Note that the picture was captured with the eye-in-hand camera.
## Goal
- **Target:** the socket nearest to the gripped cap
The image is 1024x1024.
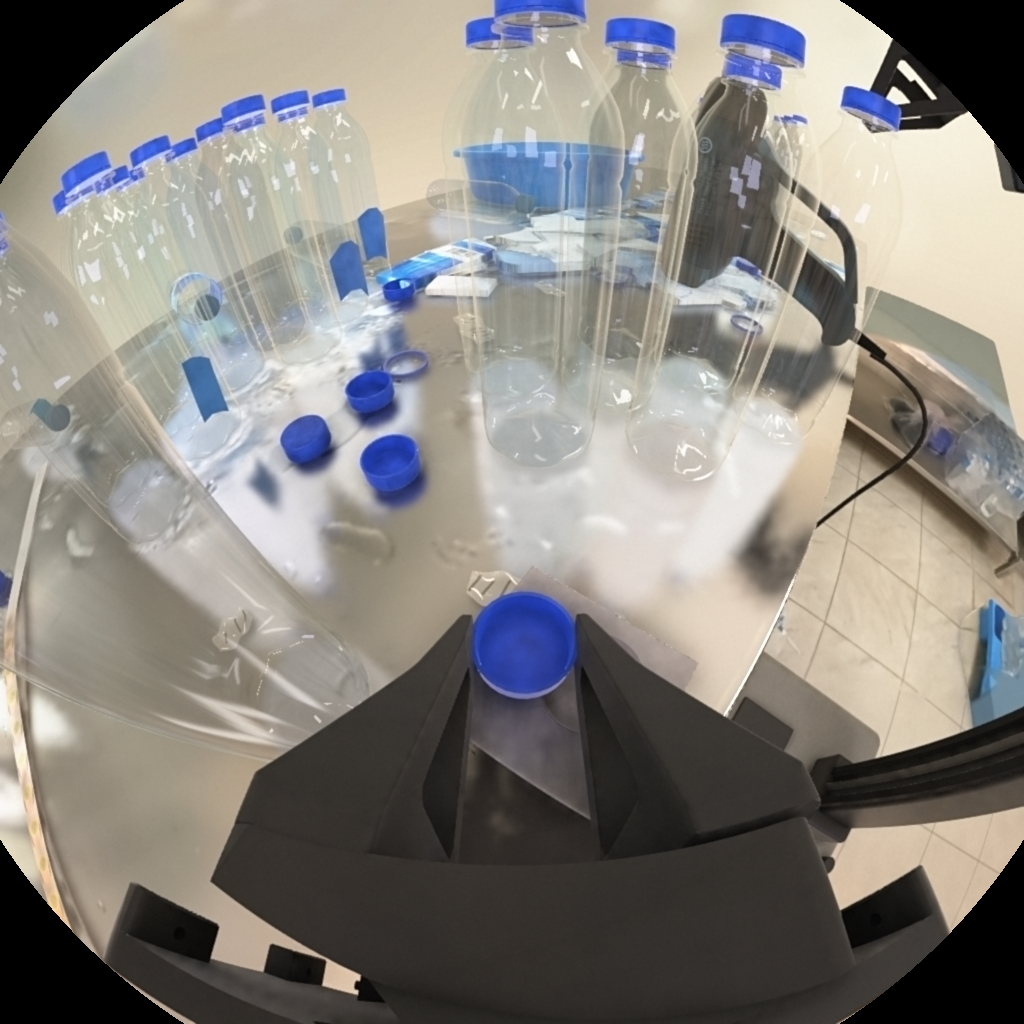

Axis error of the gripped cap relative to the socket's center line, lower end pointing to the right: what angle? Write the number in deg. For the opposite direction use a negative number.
-1.5
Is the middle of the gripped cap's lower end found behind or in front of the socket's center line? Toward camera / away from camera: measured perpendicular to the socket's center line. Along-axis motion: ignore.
behind
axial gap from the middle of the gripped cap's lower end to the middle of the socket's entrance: 3.0 mm
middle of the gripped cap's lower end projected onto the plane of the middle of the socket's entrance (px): (523, 654)
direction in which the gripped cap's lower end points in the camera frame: [0.01, 0.57, 0.82]
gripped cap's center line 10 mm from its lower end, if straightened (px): (523, 640)
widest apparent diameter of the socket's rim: 107 px
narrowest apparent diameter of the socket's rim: 102 px
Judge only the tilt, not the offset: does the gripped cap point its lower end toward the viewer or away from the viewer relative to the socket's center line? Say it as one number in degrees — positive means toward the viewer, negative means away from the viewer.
-1.2
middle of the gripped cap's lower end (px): (523, 651)
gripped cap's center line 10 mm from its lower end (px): (524, 641)
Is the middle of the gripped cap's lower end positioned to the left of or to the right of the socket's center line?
left
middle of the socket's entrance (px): (593, 681)
